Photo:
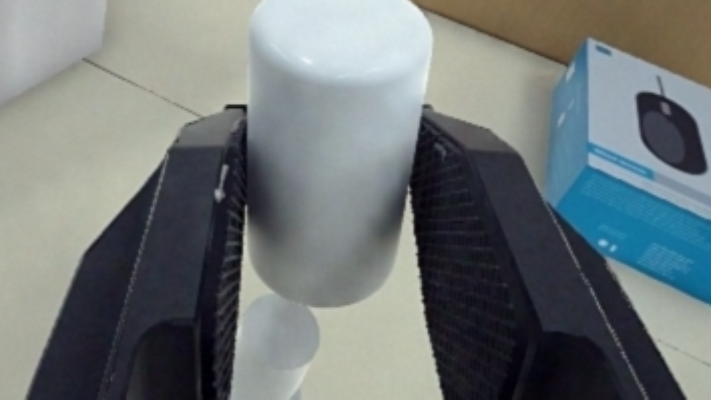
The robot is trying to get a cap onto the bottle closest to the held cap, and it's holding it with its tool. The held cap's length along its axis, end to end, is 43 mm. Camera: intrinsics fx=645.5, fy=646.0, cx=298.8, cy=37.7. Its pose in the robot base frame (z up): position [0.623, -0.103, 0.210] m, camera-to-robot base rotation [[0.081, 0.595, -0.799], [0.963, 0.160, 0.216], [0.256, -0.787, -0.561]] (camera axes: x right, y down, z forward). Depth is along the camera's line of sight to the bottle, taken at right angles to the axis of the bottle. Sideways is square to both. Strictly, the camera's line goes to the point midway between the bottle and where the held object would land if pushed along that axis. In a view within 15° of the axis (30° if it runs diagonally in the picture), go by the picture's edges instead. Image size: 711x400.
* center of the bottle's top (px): (282,327)
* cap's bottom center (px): (321,242)
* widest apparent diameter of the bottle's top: 83 px
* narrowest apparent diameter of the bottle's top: 72 px
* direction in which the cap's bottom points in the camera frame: [-0.04, 0.83, 0.55]
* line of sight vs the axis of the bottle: 33 deg
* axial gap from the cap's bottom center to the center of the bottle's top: 23 mm
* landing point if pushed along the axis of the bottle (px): (286,319)
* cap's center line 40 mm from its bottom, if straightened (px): (409,47)
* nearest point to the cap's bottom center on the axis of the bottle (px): (317,249)
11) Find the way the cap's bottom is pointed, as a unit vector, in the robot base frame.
[0.05, 0.21, -0.98]
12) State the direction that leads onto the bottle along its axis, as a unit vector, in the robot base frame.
[0.00, 0.00, -1.00]
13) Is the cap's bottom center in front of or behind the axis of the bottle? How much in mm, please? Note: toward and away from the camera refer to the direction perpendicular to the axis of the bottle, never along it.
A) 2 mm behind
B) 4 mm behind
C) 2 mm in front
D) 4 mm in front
A
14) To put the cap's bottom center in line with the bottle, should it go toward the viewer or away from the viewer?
toward
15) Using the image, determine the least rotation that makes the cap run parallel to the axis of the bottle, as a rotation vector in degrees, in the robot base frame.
[-12, 3, 0]
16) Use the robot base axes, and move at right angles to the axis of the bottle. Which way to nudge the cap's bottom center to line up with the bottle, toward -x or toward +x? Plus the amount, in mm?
+x, 1 mm
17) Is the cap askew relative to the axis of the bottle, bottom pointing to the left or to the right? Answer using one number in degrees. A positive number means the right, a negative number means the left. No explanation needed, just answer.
+12
